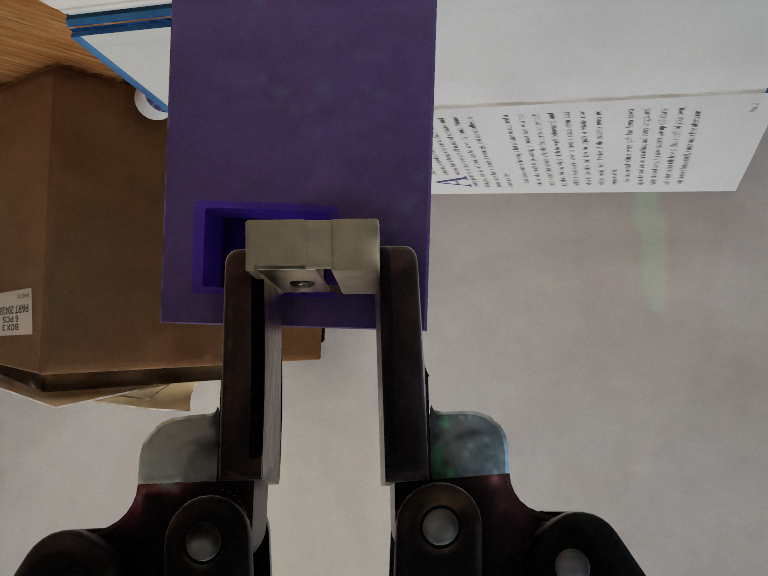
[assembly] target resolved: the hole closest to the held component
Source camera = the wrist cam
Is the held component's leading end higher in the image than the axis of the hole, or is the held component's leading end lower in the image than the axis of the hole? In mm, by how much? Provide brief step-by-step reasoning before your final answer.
Leading end at (327, 265), hole at (265, 249)
Gap along the axis ≈ 9.2 mm
Pushed straight in, it lands at (330, 267)
Its miss has a component of 18.0 px toward the bottom of the picture
Scale that way ≈ 4.92 px/mm
Offset = 18.0 / 4.92 = 3.7 mm
=> 3.7 mm lower
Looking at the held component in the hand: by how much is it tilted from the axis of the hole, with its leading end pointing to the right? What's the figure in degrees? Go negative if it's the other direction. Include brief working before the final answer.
Leading end at (327, 265)
20 mm back along its center line: (317, 260)
If it were straight, that would be at (320, 259)
The difference has a component of 2.6 px to the left
At about 6.22 px/mm, that's 2.6 / 6.22 = 0.4 mm
Its rear end leans asin(0.4 / 20) = 1° that way, so its leading end points to the right
=> 1
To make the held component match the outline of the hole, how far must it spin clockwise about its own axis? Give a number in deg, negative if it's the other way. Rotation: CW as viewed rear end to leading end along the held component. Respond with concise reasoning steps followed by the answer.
Across its leading end, its midline runs from (327, 236) to (328, 294)
Matched to the hole, that would run from (328, 236) to (327, 294)
So it's rolled about 2° anticlockwise
=> 2
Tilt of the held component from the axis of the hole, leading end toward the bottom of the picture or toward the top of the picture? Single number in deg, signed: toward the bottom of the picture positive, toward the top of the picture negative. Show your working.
Leading end at (327, 265)
20 mm back along its center line: (317, 260)
If it were straight, that would be at (320, 259)
The difference has a component of 0.7 px toward the bottom of the picture
At about 6.2 px/mm, that's 0.7 / 6.2 = 0.1 mm
Its rear end leans asin(0.1 / 20) = 0° that way
=> 0
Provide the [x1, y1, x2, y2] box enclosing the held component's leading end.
[275, 235, 380, 294]
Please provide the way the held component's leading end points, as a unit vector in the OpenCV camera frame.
[0.00, 0.01, 1.00]
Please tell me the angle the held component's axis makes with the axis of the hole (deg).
1
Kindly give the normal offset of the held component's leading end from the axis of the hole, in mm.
13.7
